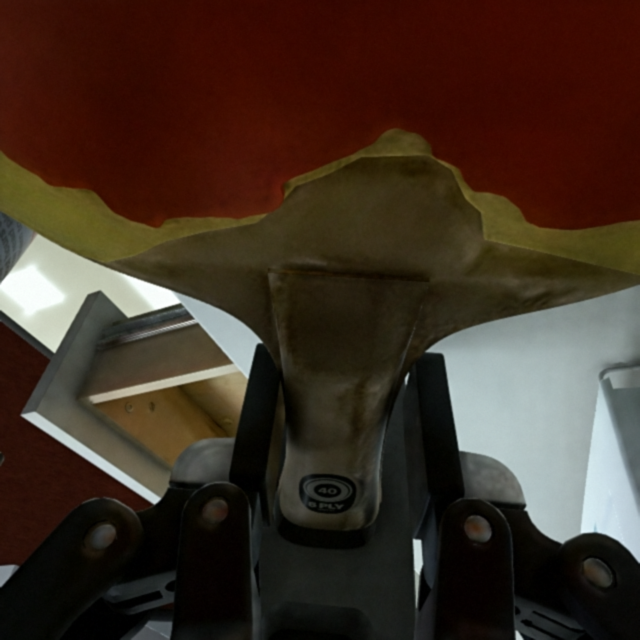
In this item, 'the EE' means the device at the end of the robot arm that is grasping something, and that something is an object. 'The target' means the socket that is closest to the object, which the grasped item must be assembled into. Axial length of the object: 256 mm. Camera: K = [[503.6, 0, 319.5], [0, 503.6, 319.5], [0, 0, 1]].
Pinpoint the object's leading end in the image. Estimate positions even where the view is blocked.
(329, 492)

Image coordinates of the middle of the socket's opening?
(325, 506)

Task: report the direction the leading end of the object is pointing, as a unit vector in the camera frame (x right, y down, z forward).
[-0.04, 0.65, 0.75]

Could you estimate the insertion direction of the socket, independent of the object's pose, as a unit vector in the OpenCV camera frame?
[-0.05, 0.68, 0.73]

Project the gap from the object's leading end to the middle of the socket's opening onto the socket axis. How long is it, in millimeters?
2 mm

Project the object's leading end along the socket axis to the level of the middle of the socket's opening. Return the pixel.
(329, 495)

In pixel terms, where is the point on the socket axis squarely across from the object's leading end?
(326, 503)

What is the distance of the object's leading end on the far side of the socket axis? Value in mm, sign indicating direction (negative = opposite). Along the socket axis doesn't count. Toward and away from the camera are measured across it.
4

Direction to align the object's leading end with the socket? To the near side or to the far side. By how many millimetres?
Near side, 4 mm

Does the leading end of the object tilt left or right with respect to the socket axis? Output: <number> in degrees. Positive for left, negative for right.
-1

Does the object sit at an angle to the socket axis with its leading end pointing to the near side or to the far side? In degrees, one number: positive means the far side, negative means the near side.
2
